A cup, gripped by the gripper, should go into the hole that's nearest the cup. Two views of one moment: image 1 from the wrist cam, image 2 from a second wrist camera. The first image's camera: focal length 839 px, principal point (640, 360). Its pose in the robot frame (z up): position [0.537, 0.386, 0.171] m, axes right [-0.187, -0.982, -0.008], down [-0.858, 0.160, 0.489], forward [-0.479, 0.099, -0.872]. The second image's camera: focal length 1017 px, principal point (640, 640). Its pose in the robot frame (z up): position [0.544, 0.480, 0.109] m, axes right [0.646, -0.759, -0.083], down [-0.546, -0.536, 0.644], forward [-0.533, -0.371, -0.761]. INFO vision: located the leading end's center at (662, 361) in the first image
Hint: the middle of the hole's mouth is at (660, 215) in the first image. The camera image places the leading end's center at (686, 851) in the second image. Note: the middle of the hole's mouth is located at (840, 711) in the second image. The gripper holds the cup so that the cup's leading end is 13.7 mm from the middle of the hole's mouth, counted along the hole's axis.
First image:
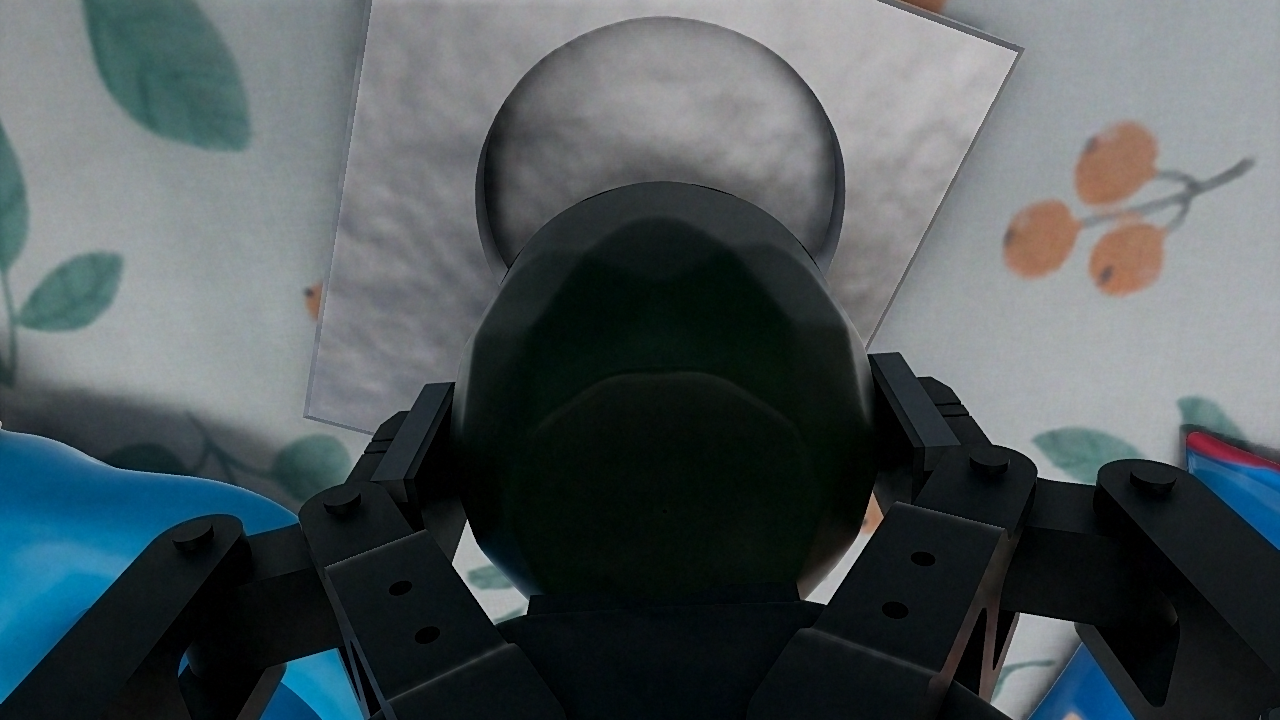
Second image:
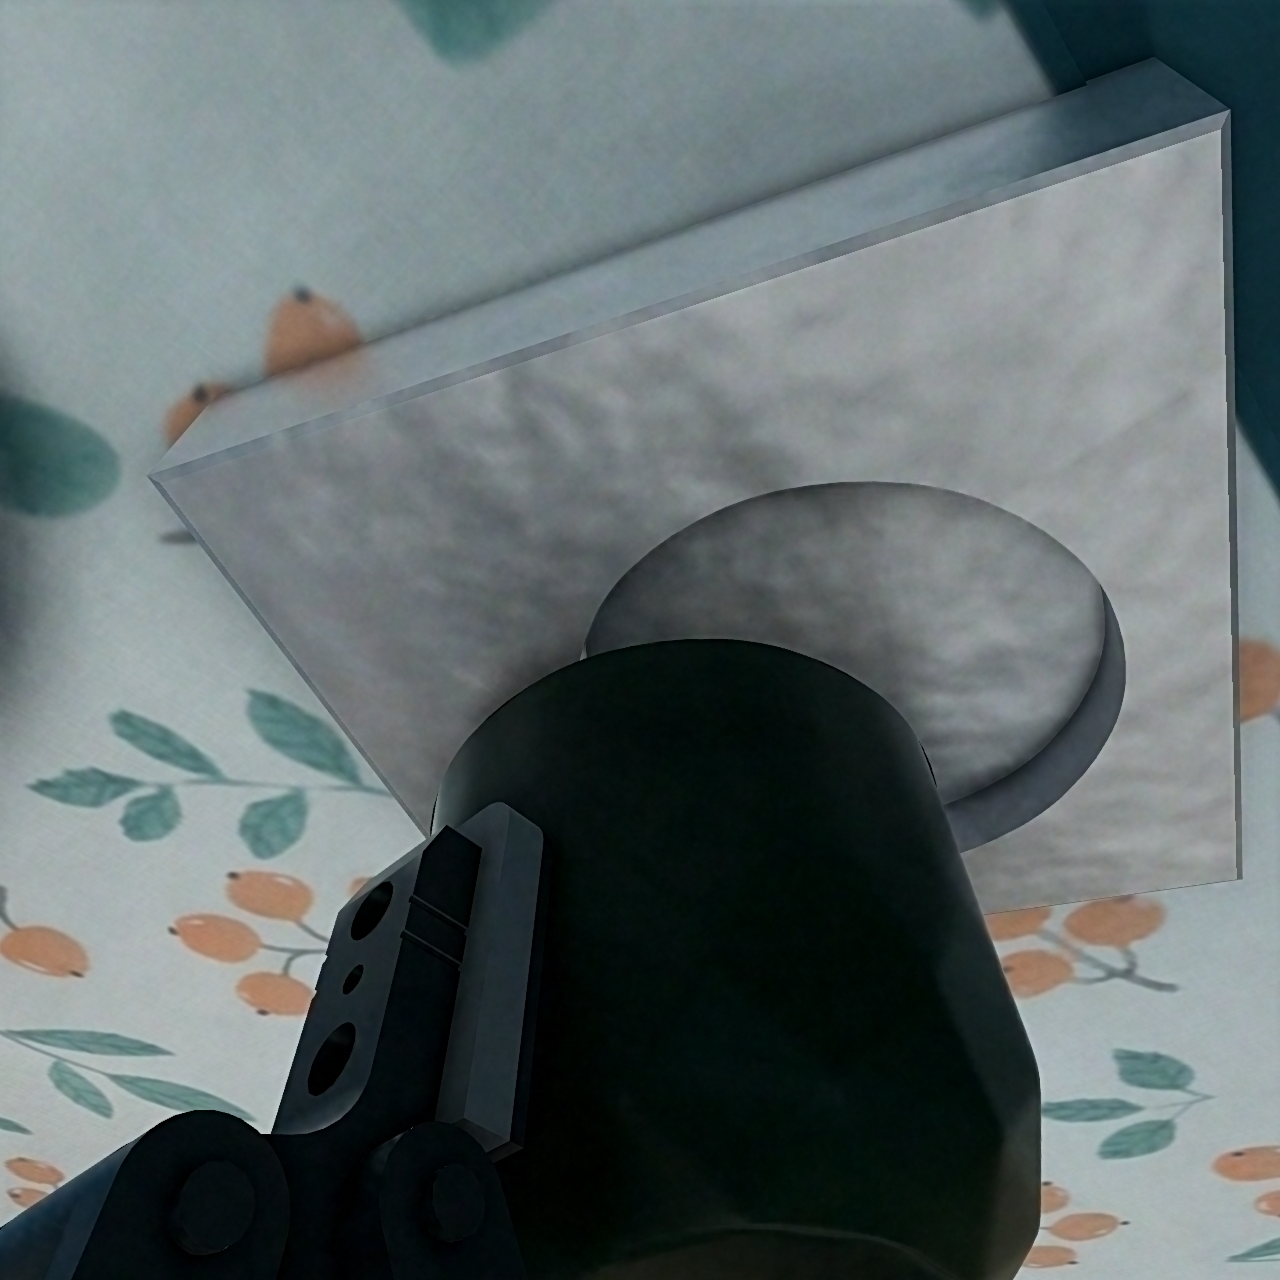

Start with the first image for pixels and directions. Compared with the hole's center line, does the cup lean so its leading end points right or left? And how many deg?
1° right
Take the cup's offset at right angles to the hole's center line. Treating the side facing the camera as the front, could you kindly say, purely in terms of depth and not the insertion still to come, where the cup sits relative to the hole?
Behind it
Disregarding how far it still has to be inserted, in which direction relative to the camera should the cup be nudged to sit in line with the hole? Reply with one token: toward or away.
toward
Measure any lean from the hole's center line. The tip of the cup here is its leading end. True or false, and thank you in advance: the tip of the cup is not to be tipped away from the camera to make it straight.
True
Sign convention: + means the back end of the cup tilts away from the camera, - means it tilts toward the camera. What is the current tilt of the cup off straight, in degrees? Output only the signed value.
-11
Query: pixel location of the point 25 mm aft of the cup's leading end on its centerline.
(663, 403)
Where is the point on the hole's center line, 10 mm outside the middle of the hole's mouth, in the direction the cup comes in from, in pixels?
(661, 231)
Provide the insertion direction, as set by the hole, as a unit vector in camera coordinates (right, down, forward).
[0.01, -0.49, 0.87]
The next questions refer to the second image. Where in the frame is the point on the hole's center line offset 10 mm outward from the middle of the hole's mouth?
(845, 759)
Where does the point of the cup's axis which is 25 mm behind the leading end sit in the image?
(703, 985)
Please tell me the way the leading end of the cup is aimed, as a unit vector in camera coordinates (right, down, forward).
[-0.05, -0.54, 0.84]
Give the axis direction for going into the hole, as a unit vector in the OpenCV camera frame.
[0.08, -0.64, 0.76]
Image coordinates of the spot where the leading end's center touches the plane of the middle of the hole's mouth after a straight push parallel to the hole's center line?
(690, 785)
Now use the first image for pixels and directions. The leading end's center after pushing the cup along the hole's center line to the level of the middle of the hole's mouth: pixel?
(662, 333)
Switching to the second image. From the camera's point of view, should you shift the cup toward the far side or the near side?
The near side
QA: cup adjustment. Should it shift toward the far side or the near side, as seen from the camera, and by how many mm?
Near side, 16.8 mm
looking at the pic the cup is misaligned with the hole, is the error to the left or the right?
to the left
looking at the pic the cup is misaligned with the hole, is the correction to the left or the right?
to the right
